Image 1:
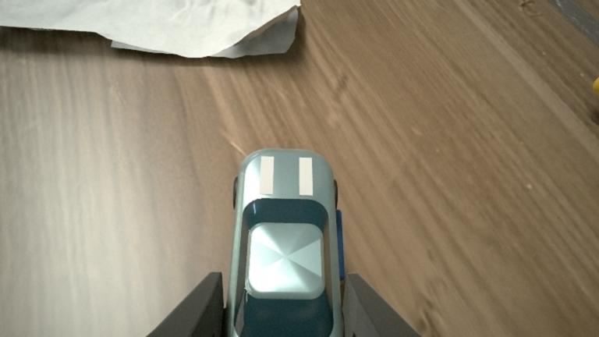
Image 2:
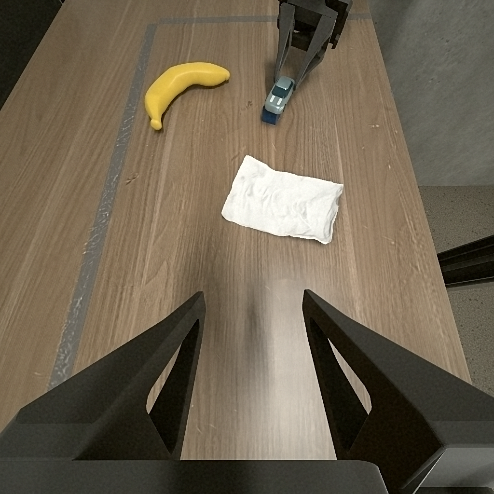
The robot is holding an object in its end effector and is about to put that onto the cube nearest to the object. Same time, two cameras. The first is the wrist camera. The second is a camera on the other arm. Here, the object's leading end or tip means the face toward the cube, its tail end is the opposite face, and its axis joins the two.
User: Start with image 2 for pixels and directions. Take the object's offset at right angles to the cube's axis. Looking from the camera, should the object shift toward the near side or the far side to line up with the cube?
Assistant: Near side
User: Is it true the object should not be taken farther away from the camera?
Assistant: Yes
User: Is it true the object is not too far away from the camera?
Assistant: No
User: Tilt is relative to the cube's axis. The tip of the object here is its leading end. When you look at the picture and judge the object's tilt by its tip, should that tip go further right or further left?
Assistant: The tip should go further right.
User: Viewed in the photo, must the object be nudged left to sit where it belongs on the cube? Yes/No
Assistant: Yes
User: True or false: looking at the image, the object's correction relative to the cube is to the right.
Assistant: False
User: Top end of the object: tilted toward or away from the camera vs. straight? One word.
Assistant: toward
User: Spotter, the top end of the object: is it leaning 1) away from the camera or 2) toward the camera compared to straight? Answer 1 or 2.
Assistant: 2
